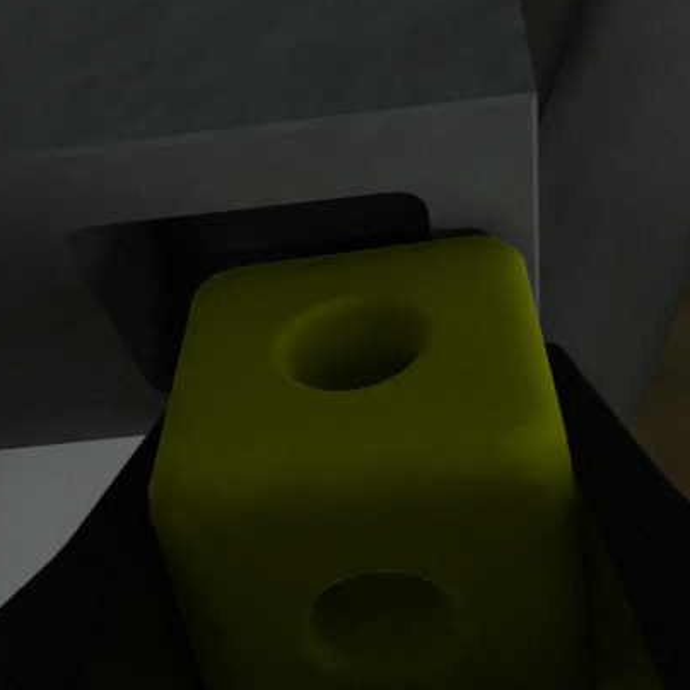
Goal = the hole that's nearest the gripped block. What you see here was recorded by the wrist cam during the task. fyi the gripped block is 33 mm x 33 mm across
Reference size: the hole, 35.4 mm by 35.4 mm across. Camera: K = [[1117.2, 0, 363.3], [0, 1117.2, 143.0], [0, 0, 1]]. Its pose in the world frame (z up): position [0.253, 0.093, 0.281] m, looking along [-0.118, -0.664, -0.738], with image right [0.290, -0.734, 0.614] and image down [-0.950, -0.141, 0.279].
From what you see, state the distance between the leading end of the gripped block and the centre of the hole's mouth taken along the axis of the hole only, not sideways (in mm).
6.0
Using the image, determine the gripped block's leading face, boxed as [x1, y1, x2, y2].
[196, 221, 541, 500]
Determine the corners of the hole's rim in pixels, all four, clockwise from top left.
(55, 230), (424, 188), (450, 366), (156, 396)
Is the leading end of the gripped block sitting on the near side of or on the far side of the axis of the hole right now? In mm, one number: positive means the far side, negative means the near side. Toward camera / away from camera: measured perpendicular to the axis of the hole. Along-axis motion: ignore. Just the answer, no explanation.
4.1
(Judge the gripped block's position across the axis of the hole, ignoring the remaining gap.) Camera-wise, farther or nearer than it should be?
Farther
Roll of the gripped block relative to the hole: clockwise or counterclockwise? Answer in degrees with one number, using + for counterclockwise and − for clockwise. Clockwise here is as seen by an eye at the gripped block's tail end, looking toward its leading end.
1
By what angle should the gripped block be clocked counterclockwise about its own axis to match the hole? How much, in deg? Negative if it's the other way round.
-1
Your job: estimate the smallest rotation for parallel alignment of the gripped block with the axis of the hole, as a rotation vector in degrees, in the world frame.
[9, -16, 15]
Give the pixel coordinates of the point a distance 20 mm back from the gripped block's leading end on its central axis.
(380, 510)
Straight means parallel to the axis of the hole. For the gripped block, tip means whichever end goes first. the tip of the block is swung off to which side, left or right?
right
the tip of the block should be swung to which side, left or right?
left
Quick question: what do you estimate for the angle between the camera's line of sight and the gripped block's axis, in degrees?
38
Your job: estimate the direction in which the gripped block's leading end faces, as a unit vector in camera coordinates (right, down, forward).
[0.00, -0.45, 0.89]
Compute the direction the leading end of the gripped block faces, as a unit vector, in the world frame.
[0.32, -0.53, -0.79]
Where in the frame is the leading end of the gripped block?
(377, 370)
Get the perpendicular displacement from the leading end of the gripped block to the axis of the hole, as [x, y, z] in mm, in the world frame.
[-0.5, 10.6, -4.6]
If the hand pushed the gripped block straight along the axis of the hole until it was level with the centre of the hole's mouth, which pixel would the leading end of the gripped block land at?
(374, 321)
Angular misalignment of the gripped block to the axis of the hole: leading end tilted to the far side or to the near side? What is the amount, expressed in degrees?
24 deg to the far side
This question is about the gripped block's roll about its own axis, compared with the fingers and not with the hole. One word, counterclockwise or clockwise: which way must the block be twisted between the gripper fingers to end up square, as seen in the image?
clockwise
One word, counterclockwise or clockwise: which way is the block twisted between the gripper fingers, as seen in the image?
counterclockwise
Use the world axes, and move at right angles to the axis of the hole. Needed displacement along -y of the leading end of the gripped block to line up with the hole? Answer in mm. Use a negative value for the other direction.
-10.6
